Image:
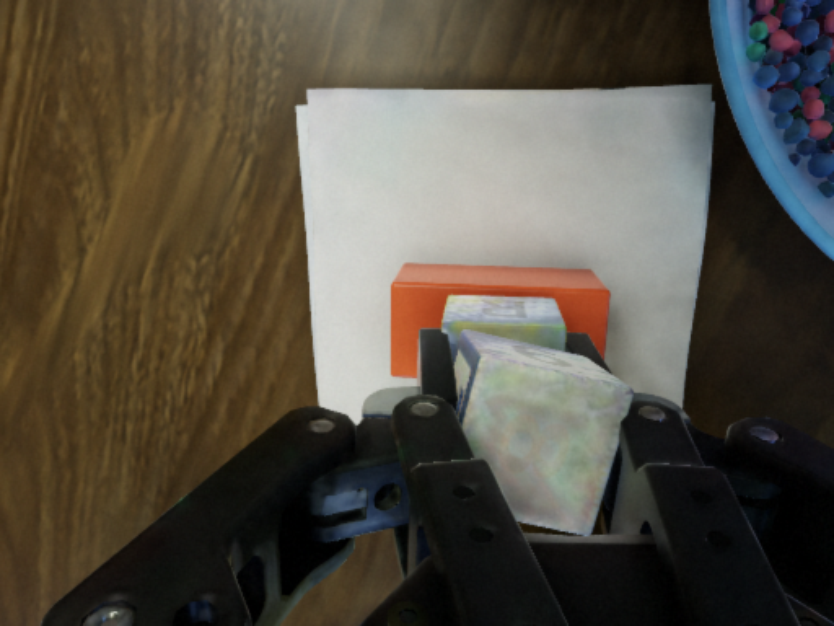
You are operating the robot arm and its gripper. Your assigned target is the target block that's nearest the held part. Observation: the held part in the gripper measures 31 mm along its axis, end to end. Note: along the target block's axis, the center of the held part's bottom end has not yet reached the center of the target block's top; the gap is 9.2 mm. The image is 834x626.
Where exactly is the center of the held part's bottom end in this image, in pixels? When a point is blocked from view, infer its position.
x=507, y=404
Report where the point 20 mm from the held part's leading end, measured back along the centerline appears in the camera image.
x=525, y=431
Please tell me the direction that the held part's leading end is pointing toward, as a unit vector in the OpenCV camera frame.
[-0.04, -0.14, 0.99]
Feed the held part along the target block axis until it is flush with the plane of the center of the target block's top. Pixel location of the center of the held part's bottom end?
x=506, y=389
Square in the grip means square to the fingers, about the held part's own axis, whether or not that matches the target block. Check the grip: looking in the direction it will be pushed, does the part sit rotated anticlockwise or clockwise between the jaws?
It sits rotated clockwise between the jaws.
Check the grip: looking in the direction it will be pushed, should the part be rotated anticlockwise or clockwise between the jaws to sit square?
It should be rotated anticlockwise between the jaws.
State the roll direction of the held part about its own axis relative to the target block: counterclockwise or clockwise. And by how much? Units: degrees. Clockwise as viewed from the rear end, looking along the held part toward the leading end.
14° clockwise
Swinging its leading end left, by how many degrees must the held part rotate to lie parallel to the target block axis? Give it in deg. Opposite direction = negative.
-8
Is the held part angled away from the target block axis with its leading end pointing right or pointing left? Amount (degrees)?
8° left
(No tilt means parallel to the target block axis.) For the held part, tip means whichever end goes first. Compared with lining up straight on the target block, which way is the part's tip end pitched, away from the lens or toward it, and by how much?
Away from the lens, 5°
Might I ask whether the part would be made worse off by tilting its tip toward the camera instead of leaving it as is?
No
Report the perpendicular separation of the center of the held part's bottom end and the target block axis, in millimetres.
2.1
